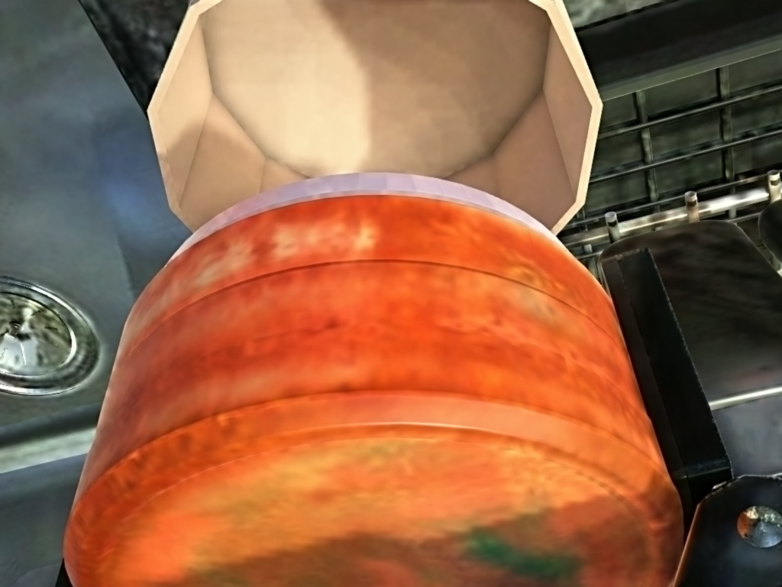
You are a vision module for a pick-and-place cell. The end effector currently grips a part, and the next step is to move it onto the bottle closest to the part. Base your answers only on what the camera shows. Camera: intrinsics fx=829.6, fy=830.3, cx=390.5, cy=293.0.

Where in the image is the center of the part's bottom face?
[373, 348]
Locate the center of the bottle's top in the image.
[375, 158]
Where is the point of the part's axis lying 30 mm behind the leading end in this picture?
[378, 532]
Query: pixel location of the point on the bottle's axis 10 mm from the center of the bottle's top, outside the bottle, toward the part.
[374, 199]
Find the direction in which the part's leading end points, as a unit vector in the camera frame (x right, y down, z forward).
[-0.04, -0.71, 0.70]
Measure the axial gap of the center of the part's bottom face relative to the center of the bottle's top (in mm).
16.0 mm
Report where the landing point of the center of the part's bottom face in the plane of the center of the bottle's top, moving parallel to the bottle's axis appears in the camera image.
[373, 278]
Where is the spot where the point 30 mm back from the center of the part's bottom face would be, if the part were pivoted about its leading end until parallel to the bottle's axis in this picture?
[371, 526]
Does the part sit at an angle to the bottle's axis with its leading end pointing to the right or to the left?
left
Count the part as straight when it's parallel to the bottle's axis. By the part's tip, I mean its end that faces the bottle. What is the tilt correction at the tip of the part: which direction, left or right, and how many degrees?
Right, 2°
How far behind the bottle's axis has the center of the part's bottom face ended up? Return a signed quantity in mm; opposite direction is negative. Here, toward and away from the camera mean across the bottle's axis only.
23.2
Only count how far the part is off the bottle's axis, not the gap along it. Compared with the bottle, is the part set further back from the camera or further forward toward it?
Further back
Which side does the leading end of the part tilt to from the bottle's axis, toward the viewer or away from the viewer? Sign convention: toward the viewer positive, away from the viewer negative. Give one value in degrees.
3
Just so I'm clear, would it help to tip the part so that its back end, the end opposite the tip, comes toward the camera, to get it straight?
Yes
